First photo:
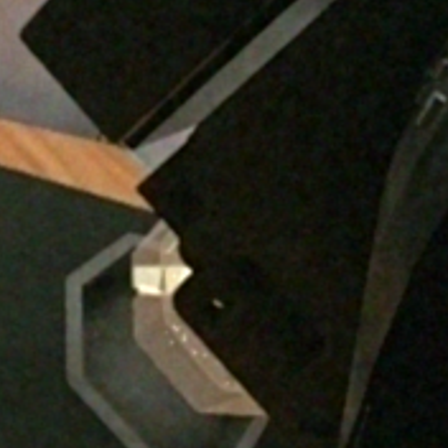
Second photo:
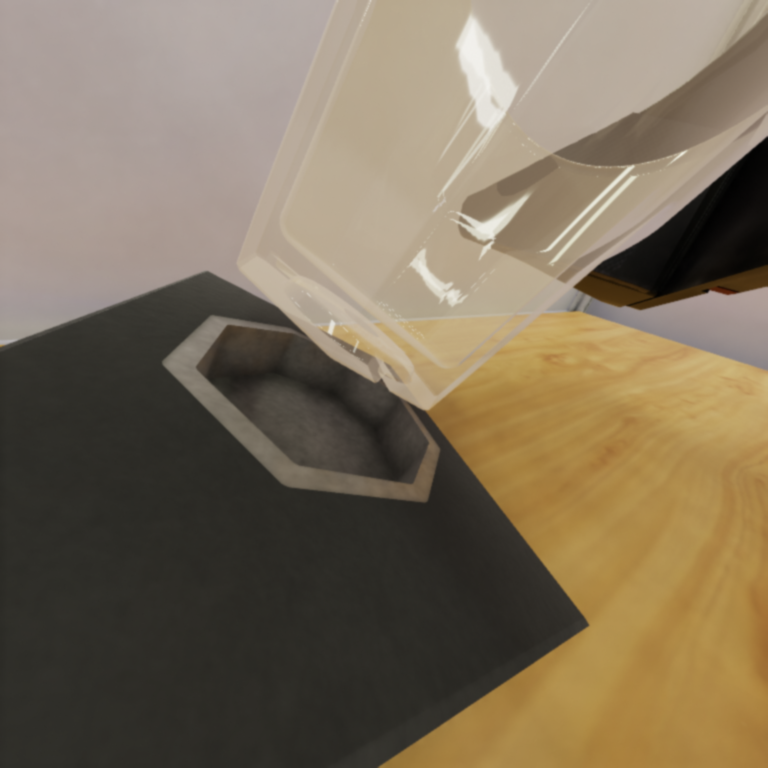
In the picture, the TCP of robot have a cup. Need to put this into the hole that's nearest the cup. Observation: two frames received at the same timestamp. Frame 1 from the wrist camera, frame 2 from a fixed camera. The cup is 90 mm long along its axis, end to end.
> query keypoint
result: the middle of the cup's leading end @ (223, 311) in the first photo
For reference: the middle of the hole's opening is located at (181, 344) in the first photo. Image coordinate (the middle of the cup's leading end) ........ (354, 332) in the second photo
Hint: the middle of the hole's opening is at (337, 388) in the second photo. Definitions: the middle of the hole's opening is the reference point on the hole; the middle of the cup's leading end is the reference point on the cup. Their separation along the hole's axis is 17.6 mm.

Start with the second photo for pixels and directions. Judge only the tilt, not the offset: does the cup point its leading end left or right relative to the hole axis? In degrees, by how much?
6 degrees left
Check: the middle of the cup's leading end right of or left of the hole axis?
left
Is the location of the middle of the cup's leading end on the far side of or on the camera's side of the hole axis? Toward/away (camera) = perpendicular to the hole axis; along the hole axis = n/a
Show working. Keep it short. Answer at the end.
The second photo: leading end at (354, 332), hole at (337, 388)
The first photo: leading end at (223, 311), hole at (181, 344)
Let g be the gap along the axis, d the offset away from the second photo's camera, and s the offset to the right in the second photo
s ≈ -4.5 mm
In the second photo it looks 17.0 mm out along the axis: 0.92 g + 0.4 d + 0.01 s = 17.0
In the first photo it looks -0.3 mm across the axis (down is positive): 0.85 d + 0.52 s = -0.3
Solving: g = 17.5 mm, d = 2.4 mm
Answer: far side
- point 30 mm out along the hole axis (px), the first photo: (240, 300)
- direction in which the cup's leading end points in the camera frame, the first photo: [-0.65, 0.48, 0.59]
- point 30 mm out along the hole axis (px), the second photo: (389, 305)
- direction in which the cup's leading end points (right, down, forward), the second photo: [-0.63, 0.73, 0.26]
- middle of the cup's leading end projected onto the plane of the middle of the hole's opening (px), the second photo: (326, 379)
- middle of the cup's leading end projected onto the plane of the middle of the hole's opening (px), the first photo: (190, 336)
